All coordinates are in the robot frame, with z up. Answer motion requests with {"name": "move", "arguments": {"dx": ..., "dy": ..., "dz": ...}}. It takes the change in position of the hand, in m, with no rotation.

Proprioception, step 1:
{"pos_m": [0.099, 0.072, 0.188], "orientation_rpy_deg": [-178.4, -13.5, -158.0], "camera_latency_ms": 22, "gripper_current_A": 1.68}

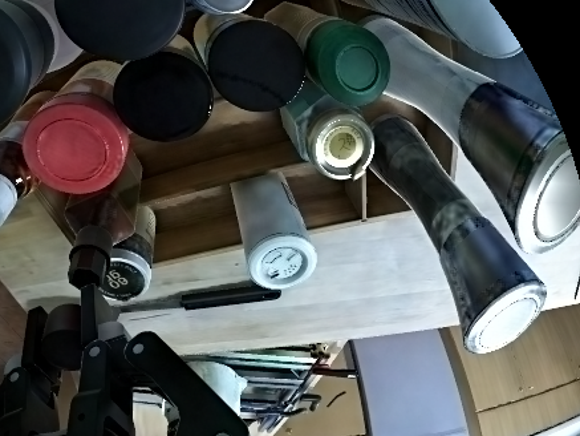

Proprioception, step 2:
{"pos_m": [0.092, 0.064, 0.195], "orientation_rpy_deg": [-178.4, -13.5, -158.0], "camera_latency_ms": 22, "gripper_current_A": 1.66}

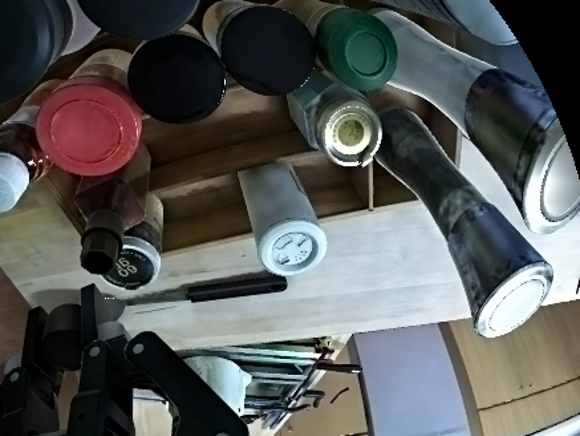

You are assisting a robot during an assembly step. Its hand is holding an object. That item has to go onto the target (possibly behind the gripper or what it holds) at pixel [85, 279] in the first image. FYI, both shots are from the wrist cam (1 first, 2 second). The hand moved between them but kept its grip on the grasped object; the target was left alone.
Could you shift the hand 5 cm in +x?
{"name": "move", "arguments": {"dx": 0.050, "dy": 0.000, "dz": 0.000}}
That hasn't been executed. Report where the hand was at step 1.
[0.099, 0.072, 0.188]
